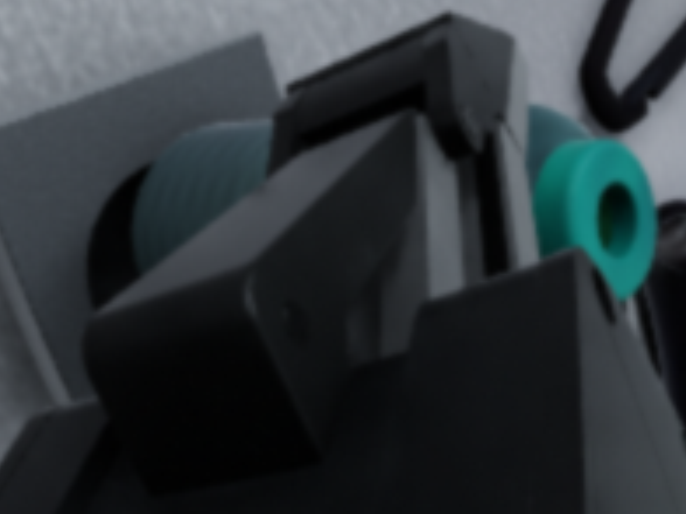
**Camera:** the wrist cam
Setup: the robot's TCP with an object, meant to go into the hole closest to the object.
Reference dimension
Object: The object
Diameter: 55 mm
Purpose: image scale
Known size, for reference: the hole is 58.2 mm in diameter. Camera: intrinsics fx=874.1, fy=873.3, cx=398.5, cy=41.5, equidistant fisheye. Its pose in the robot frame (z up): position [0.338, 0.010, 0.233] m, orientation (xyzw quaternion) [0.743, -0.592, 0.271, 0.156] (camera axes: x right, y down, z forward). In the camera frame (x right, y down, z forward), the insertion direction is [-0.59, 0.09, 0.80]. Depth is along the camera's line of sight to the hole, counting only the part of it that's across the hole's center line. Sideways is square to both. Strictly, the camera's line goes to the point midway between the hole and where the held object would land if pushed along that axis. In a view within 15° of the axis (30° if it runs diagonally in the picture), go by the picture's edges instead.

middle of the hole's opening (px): [194, 265]
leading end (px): [226, 234]
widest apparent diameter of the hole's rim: 222 px
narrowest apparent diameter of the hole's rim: 205 px
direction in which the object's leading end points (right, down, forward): [-0.69, 0.18, 0.70]
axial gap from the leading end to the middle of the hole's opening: 10.1 mm
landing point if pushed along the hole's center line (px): [210, 230]
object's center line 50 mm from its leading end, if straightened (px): [330, 258]

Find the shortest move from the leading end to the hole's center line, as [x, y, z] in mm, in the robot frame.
[-9.8, 2.7, 0.0]

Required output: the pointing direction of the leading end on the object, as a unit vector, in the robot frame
[-0.12, 0.12, -0.99]

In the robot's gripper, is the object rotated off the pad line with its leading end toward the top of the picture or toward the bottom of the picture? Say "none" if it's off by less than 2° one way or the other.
none

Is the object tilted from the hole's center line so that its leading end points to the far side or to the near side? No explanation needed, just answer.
near side

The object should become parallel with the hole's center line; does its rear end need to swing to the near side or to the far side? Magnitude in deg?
near side, 6°

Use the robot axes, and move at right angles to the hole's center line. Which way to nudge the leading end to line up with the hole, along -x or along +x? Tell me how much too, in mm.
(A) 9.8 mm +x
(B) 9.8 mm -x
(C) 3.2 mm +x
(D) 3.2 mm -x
B

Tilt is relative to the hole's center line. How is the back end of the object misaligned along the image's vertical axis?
Tilted up

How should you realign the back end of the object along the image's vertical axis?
Tilt it down
